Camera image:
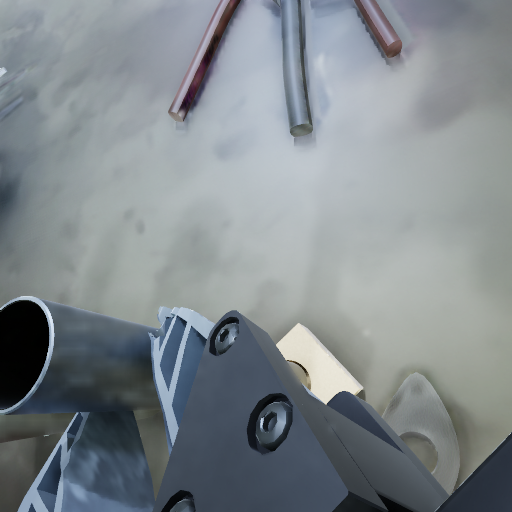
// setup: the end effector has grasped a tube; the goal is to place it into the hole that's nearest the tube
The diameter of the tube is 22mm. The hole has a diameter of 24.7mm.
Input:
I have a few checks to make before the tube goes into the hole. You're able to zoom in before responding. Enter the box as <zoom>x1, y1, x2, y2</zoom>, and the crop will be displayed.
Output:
<zoom>240, 330, 340, 430</zoom>
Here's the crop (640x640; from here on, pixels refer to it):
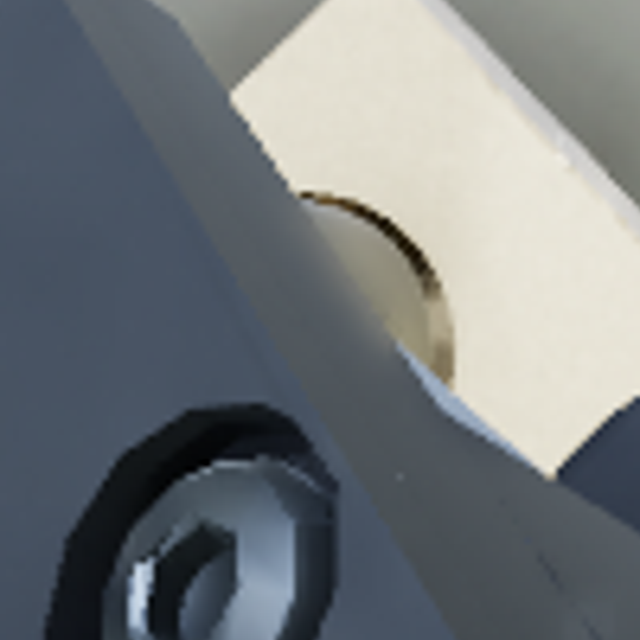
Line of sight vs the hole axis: 13 degrees
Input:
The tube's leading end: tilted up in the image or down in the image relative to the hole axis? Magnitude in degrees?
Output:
3 degrees down
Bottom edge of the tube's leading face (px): [307, 481]
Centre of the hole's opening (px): [309, 344]
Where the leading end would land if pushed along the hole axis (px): [313, 339]
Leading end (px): [306, 340]
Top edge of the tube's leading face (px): [305, 204]
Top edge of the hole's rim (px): [306, 192]
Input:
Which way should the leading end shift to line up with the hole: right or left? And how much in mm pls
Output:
0.3 mm left
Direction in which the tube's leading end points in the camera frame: [0.40, 0.32, 0.86]
